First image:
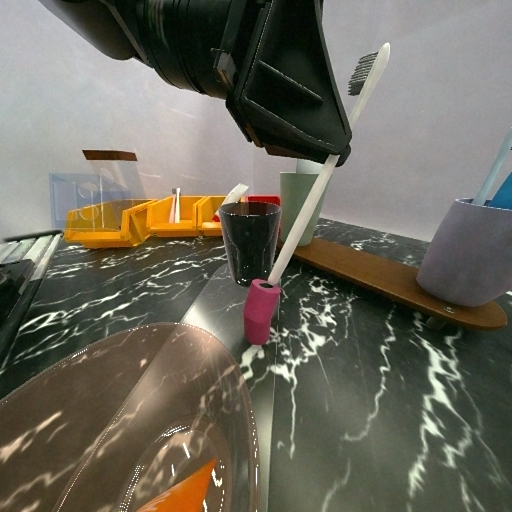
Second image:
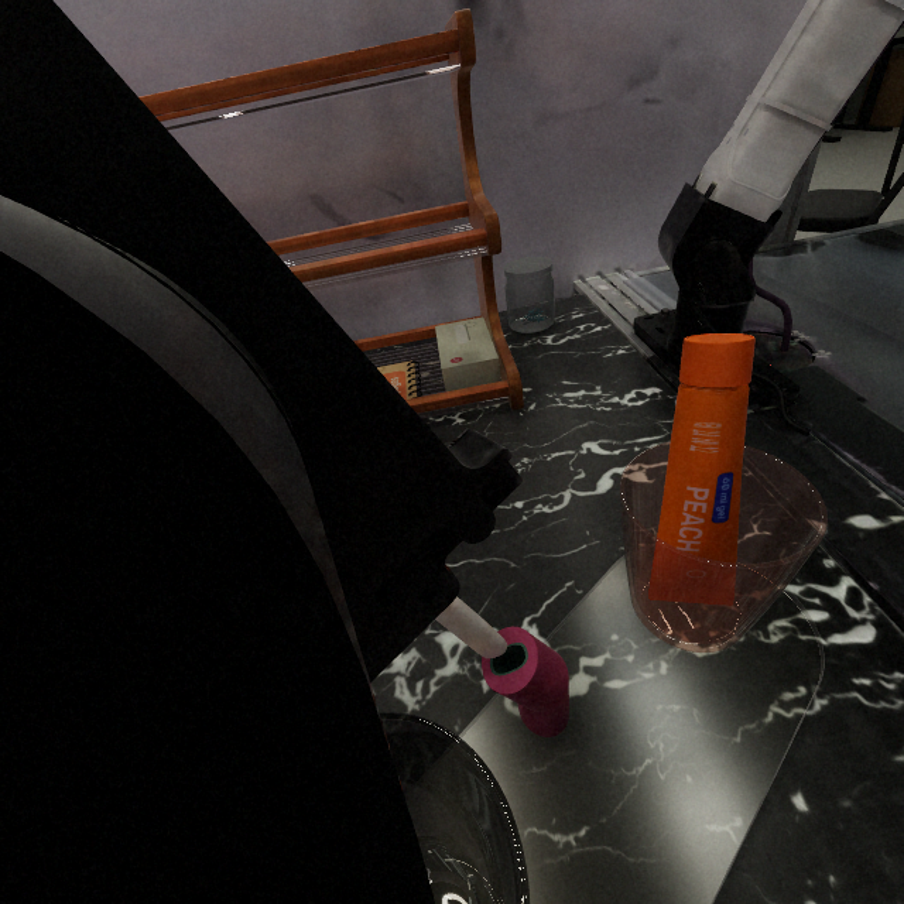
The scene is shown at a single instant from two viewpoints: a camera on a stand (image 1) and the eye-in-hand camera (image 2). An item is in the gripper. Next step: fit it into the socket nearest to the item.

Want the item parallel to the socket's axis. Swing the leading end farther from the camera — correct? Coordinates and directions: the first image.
No
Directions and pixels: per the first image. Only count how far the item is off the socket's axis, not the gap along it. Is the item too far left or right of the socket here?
right
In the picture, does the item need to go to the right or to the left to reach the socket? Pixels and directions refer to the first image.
It needs to go to the left.
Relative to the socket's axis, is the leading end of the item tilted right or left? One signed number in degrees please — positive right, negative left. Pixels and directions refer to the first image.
-7
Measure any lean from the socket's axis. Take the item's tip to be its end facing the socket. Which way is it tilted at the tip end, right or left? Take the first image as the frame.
left
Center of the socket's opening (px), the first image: (266, 285)
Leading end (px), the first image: (271, 284)
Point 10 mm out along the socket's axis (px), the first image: (269, 276)
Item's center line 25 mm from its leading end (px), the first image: (282, 261)
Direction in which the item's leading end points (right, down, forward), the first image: [-0.38, 0.89, 0.25]
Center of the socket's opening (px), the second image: (508, 659)
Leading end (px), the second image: (499, 653)
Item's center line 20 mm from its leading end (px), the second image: (474, 631)
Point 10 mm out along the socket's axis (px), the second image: (496, 651)
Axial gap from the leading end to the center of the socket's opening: 2.3 mm
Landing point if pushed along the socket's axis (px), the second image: (502, 654)
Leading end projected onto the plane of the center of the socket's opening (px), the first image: (270, 286)
